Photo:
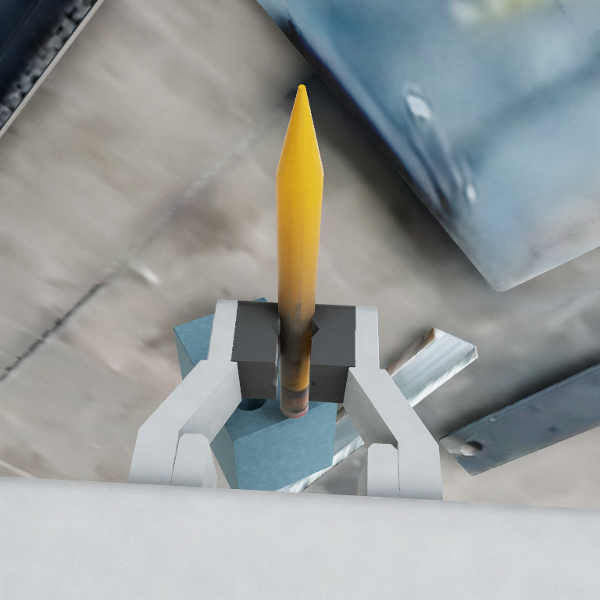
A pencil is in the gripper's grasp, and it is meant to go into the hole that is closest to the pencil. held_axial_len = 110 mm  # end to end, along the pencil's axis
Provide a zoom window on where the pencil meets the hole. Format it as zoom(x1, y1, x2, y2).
zoom(210, 300, 400, 490)
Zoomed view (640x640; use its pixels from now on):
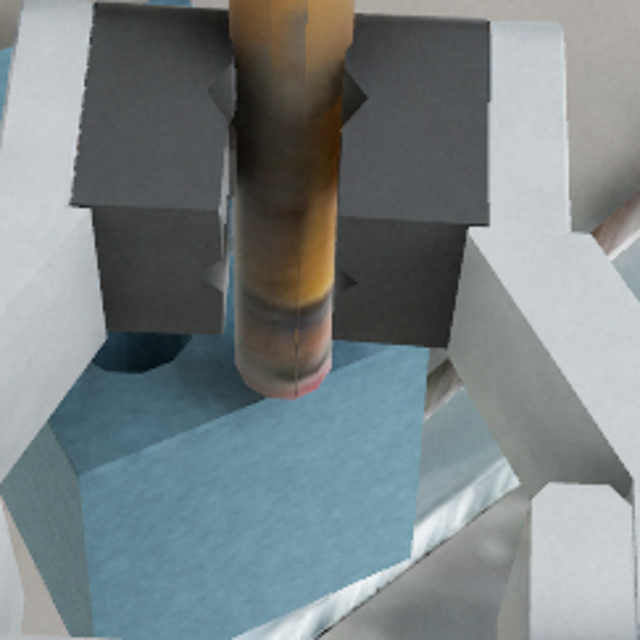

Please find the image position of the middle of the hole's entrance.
(131, 323)

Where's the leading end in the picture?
(283, 365)

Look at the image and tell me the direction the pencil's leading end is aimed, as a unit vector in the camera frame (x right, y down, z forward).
[-0.02, 0.57, 0.82]

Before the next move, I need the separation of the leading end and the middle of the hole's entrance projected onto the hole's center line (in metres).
0.003 m

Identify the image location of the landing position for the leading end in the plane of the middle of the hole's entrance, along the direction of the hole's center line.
(283, 387)

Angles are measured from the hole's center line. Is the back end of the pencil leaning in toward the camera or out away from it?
toward

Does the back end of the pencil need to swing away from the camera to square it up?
Yes

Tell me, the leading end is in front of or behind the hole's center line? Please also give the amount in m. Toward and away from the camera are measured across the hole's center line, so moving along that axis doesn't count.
In front, 0.008 m

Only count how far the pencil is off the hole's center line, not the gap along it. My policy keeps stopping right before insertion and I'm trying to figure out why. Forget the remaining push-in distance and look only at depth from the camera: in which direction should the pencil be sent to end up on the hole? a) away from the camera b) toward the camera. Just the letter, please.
a

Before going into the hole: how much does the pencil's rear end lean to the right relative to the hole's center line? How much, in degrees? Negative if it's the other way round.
0
